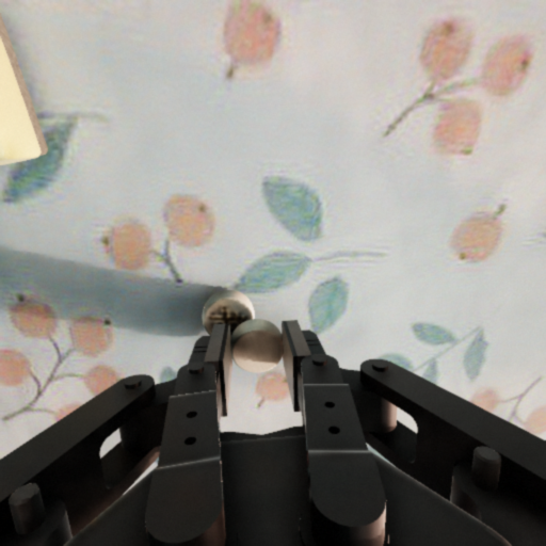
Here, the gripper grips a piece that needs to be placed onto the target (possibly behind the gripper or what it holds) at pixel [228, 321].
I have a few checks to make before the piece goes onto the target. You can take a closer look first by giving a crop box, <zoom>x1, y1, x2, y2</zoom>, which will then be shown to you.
<zoom>150, 260, 330, 440</zoom>
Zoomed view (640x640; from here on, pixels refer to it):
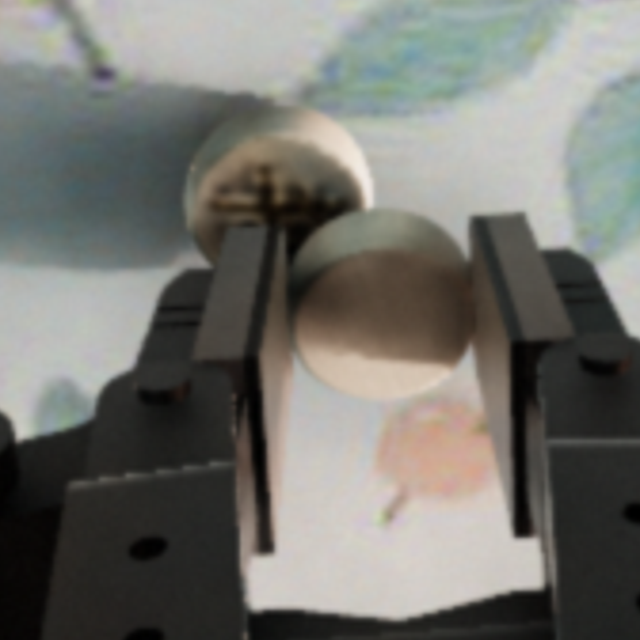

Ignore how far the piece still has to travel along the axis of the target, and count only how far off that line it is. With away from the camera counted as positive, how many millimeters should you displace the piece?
-8.3 mm

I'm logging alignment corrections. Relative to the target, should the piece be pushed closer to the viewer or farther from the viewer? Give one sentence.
It should be pushed closer to the viewer.

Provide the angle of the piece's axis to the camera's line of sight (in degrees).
34.9 deg

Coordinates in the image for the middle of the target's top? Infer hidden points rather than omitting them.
(277, 216)

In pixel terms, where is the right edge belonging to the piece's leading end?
(470, 282)

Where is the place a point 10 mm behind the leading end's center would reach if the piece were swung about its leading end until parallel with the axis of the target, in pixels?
(381, 323)

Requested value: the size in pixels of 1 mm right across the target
7.7

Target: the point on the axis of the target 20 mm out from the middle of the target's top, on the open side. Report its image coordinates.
(268, 298)

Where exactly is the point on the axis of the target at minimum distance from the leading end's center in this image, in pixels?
(276, 223)

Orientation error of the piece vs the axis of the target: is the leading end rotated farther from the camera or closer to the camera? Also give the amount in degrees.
closer, 3.6 deg

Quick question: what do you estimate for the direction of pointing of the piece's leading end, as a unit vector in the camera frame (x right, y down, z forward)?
[-0.07, -0.41, 0.91]

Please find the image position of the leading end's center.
(379, 281)

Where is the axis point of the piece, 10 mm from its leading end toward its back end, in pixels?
(381, 327)

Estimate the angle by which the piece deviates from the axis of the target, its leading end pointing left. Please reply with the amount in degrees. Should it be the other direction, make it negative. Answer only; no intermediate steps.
0.4

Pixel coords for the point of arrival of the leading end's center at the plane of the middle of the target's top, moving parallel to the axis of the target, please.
(379, 273)
